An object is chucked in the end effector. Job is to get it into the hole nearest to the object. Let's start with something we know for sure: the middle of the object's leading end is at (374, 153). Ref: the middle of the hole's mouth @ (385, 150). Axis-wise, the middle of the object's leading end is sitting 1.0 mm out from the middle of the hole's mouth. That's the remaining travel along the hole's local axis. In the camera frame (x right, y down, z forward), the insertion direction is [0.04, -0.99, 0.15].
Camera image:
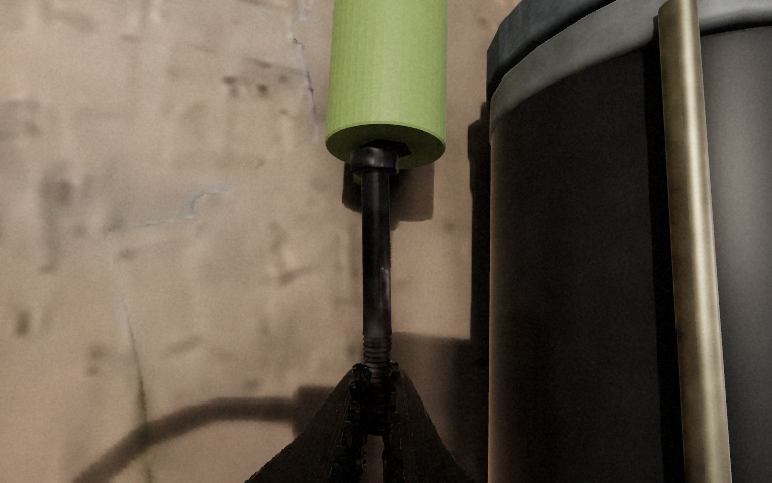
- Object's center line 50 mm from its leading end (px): (377, 343)
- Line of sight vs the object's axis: 73°
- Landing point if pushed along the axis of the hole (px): (374, 149)
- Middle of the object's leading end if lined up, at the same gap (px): (385, 153)
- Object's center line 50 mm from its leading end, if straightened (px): (366, 346)
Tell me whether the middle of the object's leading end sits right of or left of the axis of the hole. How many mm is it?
Left, 3 mm
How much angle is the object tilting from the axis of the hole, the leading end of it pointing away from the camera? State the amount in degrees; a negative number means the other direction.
-5
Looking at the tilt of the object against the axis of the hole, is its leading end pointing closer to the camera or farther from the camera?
Closer
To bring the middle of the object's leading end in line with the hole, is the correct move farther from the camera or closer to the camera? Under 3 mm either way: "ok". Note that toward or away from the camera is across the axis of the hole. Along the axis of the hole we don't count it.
ok
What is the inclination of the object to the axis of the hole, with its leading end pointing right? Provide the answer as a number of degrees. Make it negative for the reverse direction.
-3
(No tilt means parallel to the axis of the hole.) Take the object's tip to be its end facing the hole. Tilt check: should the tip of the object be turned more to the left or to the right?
right
